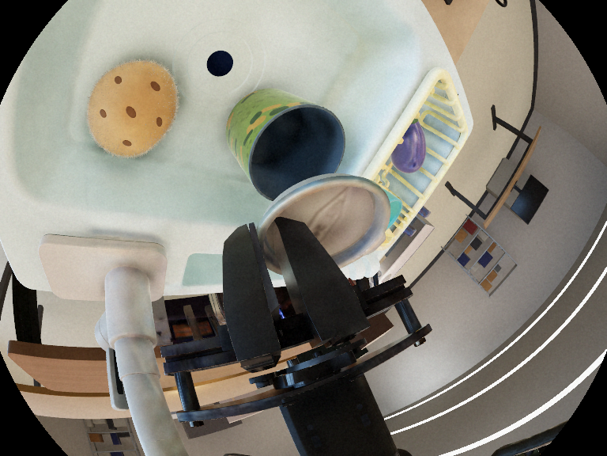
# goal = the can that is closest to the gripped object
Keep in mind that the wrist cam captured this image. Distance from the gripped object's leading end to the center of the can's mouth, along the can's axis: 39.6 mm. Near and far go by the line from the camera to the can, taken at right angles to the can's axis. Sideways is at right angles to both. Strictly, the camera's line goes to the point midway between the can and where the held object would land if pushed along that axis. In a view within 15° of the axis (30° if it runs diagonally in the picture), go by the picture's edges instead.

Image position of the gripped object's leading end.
(322, 224)
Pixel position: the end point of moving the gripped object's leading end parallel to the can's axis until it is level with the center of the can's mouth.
(285, 182)
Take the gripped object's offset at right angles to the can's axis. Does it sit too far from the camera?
Yes.
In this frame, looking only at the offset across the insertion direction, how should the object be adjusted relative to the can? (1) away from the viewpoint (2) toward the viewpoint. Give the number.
2
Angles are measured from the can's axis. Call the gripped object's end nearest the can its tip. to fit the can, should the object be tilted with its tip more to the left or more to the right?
left
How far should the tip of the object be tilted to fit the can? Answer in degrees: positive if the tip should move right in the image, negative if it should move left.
-12°
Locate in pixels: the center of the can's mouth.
(301, 157)
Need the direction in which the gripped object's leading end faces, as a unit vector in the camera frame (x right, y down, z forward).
[-0.27, -0.72, 0.63]
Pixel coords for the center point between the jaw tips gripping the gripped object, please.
(264, 237)
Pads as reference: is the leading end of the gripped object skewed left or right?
right
